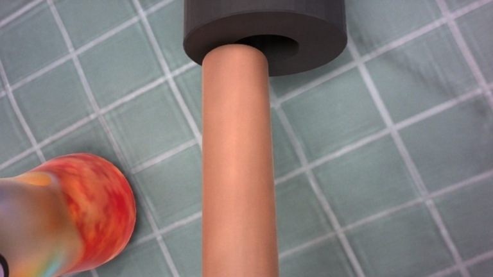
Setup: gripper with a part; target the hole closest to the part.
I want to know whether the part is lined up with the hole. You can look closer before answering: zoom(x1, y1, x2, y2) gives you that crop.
zoom(90, 7, 360, 277)
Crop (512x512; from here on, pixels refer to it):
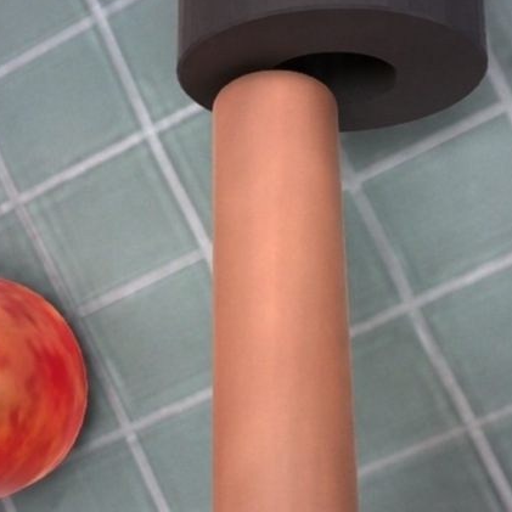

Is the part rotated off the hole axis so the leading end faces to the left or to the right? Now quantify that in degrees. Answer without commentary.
Left, 1°

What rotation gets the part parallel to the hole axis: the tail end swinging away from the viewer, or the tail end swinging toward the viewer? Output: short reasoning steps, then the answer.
If it were straight, the part would be seen about 68° from end-on
It's seen about 59° from end-on
Its tail end leans 68 - 59 = 9° toward the viewer, so its leading end points away from the viewer
=> Away

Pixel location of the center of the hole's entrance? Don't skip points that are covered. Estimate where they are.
(331, 80)

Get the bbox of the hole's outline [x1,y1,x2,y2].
[264, 51, 398, 105]

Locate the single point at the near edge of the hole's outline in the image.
(333, 51)

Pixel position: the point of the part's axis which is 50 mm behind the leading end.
(280, 322)

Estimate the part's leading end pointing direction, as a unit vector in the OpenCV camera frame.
[-0.03, -0.93, 0.36]

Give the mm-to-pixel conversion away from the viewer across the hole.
1.9

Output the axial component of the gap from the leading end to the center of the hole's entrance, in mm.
2.8 mm

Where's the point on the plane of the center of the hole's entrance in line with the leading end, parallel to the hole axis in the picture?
(274, 84)
